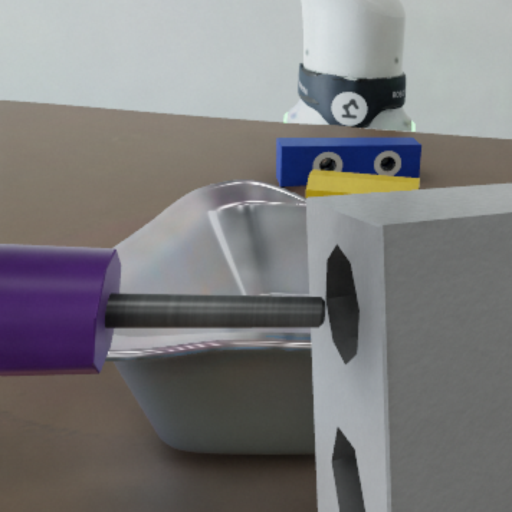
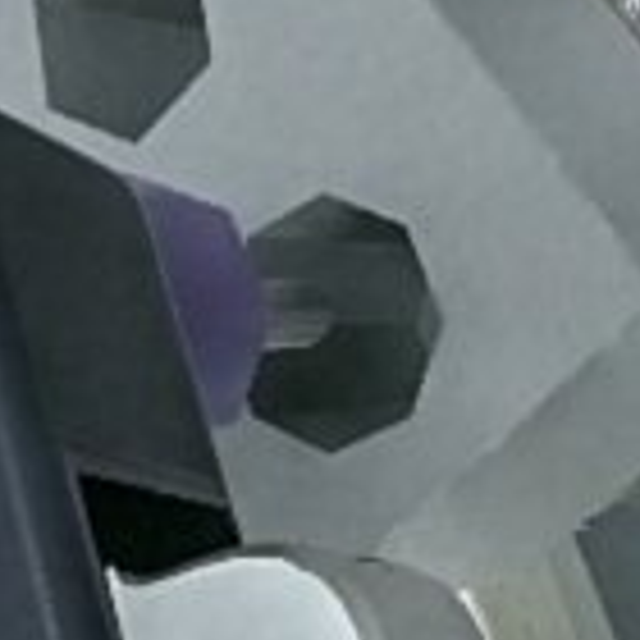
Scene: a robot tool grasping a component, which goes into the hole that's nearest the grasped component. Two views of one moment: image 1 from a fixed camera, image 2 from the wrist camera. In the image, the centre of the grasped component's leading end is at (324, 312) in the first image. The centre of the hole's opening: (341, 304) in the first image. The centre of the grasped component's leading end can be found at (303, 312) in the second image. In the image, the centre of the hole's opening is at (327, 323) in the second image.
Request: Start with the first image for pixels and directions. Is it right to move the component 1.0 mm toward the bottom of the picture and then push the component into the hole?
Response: No. That move goes the wrong way. Swing the component's rear end 10° toward the bottom of the picture and 7° toward the viewer, pivoting on its leading end. Shift the component 1.0 mm toward the top of the picture. Then guide it straight in.
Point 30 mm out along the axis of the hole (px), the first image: (168, 332)
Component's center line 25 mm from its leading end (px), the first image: (180, 311)
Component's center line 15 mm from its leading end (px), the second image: (243, 315)
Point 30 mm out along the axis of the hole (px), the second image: (133, 326)
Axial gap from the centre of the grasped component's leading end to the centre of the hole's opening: 3.4 mm
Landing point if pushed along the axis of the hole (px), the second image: (323, 312)
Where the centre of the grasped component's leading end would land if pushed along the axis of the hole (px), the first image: (341, 309)
